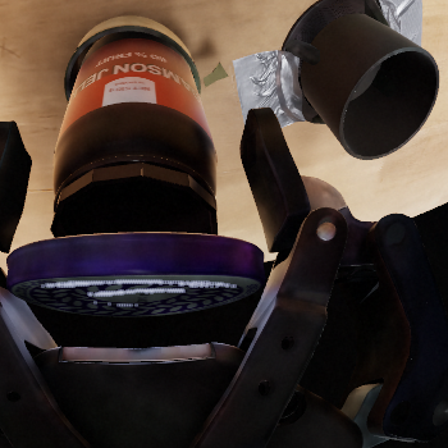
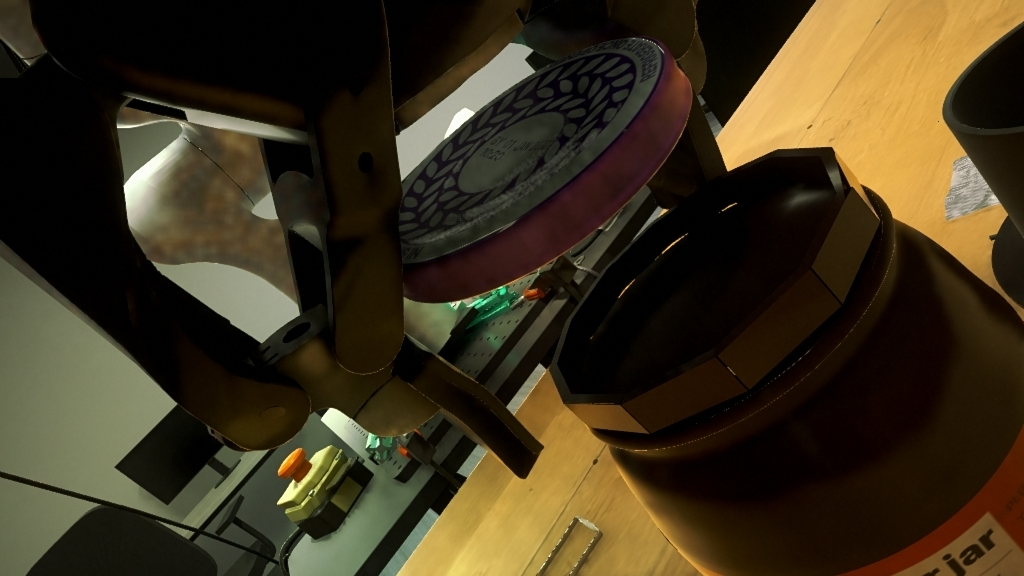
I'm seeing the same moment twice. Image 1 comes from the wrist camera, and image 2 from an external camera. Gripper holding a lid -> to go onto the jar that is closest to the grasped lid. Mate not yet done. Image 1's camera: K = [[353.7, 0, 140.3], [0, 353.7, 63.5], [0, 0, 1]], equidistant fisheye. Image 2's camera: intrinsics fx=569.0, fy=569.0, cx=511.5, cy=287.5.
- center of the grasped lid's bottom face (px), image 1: [135, 274]
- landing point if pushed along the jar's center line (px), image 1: [135, 201]
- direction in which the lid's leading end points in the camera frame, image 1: [-0.03, -0.67, 0.74]
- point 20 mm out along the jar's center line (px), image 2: [599, 186]
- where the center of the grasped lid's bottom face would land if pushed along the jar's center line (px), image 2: [621, 274]
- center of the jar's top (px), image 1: [135, 237]
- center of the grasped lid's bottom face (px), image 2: [527, 176]
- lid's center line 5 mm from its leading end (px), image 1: [136, 291]
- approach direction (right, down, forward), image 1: [-0.01, -0.41, 0.91]
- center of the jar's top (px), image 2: [676, 268]
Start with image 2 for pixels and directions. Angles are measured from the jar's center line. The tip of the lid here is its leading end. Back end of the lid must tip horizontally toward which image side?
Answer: Left
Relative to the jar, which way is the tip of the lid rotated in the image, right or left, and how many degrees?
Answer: Left, 9 degrees
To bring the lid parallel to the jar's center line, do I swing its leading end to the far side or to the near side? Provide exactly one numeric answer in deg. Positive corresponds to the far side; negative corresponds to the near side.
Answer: -16
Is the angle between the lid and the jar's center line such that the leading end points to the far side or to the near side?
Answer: far side
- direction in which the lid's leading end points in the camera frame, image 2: [0.55, 0.67, 0.49]
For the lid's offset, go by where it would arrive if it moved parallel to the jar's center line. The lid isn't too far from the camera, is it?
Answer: Yes, it is.
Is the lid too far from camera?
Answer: Yes
